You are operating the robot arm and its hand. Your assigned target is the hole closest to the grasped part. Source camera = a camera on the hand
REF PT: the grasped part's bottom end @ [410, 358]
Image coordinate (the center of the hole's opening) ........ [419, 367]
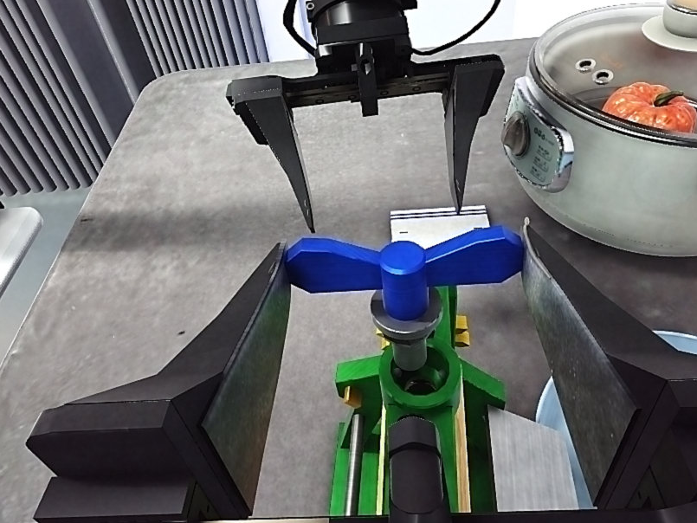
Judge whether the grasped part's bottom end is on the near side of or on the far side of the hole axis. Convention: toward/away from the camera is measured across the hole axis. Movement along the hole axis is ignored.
Far side
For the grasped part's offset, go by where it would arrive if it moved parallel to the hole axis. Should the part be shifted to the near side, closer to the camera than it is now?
Yes
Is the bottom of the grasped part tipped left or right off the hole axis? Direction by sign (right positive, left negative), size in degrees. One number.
1
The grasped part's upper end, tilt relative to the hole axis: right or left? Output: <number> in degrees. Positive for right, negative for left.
-1
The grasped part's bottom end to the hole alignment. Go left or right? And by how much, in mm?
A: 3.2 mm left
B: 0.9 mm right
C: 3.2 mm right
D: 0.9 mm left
C
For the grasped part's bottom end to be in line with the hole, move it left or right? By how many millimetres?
Right, 3.2 mm
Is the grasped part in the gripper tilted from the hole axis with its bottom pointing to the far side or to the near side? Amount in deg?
Near side, 5 degrees
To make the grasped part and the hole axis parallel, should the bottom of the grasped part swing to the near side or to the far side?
Far side
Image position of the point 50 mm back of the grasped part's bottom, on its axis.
[402, 260]
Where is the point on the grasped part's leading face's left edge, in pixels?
[394, 359]
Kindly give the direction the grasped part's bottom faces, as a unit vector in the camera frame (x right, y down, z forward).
[0.10, 0.80, 0.59]
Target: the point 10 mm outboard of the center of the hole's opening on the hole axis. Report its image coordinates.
[419, 352]
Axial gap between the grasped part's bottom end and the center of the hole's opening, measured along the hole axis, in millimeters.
1.3 mm
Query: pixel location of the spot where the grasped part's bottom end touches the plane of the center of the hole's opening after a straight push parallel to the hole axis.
[410, 360]
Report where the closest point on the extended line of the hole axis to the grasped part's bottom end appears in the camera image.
[419, 365]
